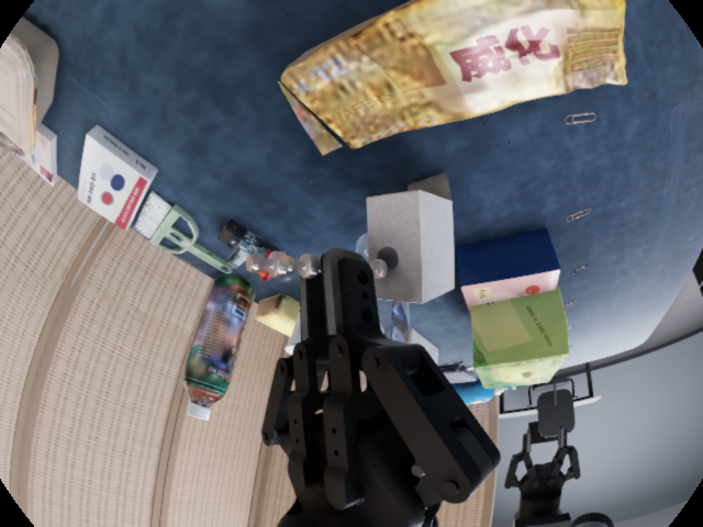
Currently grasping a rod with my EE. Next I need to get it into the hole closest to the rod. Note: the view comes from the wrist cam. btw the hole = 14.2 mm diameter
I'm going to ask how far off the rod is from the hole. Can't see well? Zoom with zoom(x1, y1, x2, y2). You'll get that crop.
zoom(320, 210, 430, 320)
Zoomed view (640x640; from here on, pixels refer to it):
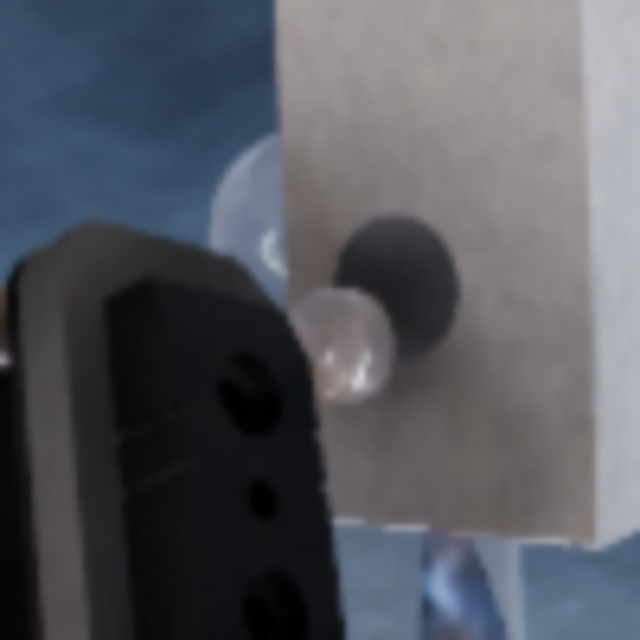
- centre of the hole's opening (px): (395, 287)
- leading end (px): (353, 347)
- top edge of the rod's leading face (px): (350, 290)
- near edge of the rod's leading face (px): (397, 340)
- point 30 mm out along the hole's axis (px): (201, 311)
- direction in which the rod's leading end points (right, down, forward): [0.72, 0.04, 0.70]
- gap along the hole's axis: 3 mm
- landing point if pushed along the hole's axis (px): (368, 344)

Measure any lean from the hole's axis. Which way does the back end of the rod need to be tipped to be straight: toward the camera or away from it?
The back end needs to be tipped toward the camera.

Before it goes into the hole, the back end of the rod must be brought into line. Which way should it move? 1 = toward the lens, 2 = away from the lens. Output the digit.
1

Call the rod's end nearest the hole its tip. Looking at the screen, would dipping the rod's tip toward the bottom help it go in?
No

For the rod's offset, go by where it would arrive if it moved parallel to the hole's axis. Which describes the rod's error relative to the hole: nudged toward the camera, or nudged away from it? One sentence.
It's nudged away from the camera.
